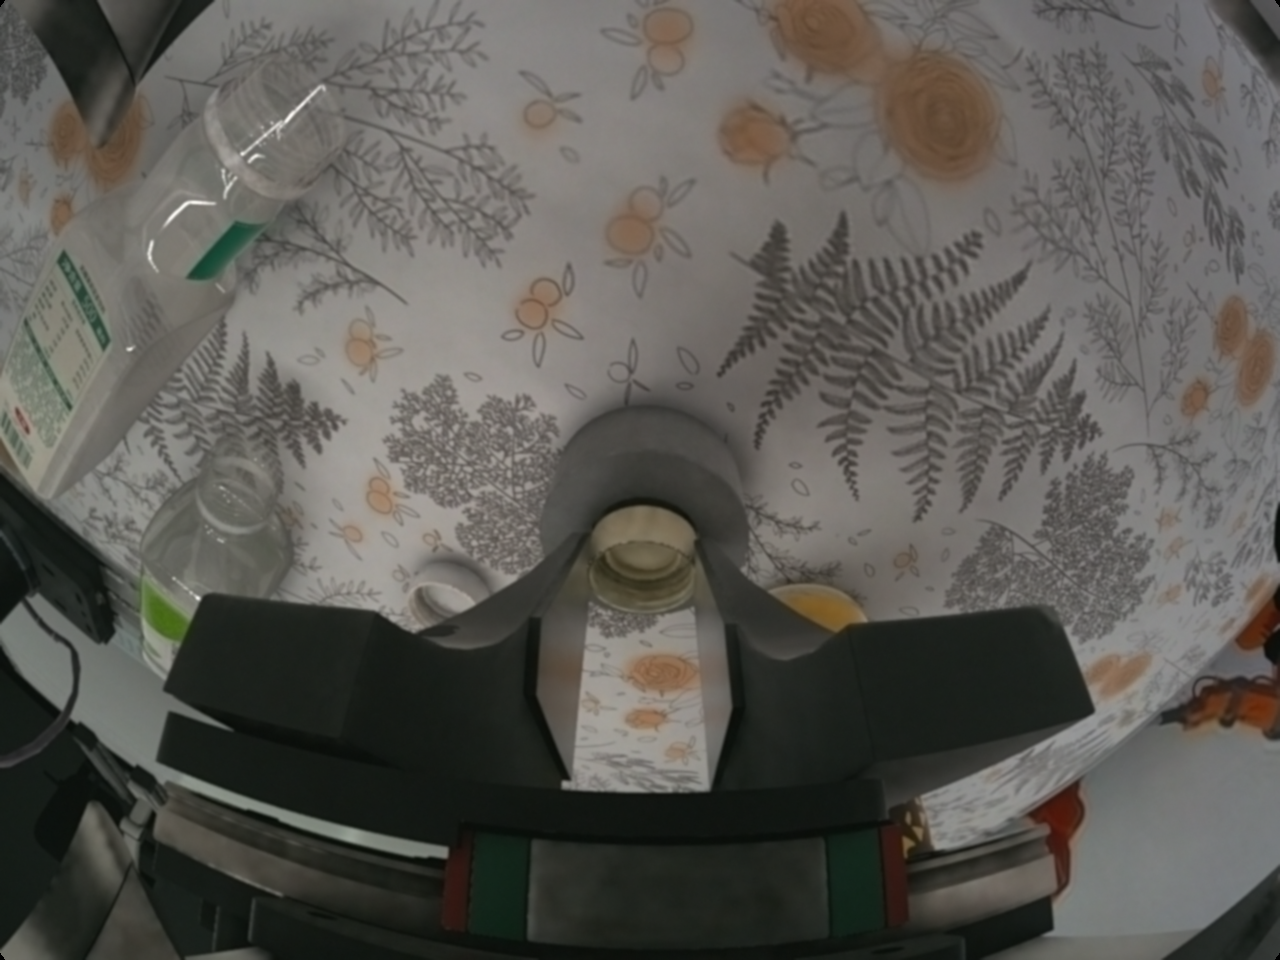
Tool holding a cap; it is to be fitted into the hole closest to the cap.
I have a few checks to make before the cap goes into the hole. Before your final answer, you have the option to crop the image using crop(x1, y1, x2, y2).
crop(560, 370, 790, 600)
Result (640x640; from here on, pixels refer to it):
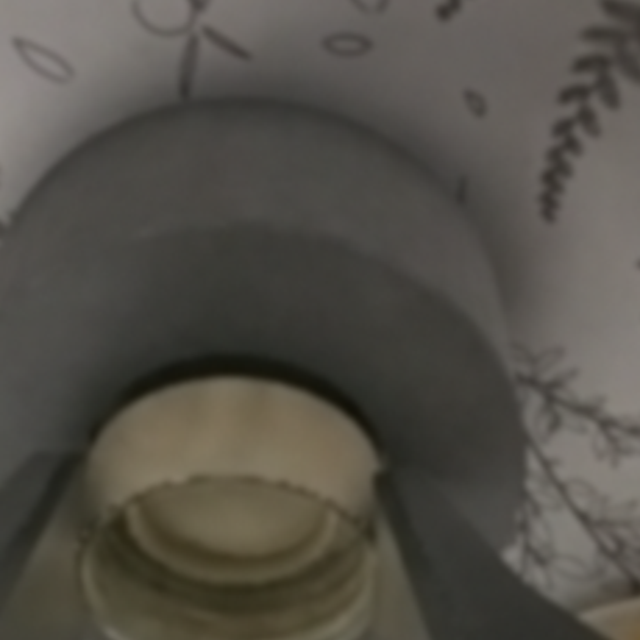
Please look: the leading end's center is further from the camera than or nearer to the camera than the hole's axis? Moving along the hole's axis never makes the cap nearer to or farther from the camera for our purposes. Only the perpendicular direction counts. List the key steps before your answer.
Leading end at [233, 484], hole at [233, 481]
Gap along the axis ≈ 4.2 mm
Pushed straight in, it lands at [235, 459]
Its miss has a component of 22.5 px nearer to the camera
Scale that way ≈ 7.47 px/mm
Offset = 22.5 / 7.47 = 3.0 mm
So: Nearer
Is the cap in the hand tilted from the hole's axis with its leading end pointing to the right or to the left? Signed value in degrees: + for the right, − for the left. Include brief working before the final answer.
Leading end at [233, 484]
10 mm back along its center line: [231, 558]
If it were straight, that would be at [230, 547]
The difference has a component of 1.2 px to the right
At about 10.25 px/mm, that's 1.2 / 10.25 = 0.1 mm
Its back end leans asin(0.1 / 10) = 1° that way, so its leading end points to the left
So: -1
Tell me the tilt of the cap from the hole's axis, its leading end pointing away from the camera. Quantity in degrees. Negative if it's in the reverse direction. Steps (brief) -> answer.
Leading end at [233, 484]
10 mm back along its center line: [231, 558]
If it were straight, that would be at [230, 547]
The difference has a component of 11.0 px further from the camera
At about 7.69 px/mm, that's 11.0 / 7.69 = 1.4 mm
Its back end leans asin(1.4 / 10) = 8° that way, so its leading end points nearer to the camera
So: -8
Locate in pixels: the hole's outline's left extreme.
[80, 473]
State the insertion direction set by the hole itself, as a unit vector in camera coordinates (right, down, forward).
[0.04, -0.53, 0.85]
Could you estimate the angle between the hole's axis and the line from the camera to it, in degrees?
38°
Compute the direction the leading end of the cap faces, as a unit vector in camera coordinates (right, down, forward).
[0.03, -0.64, 0.76]
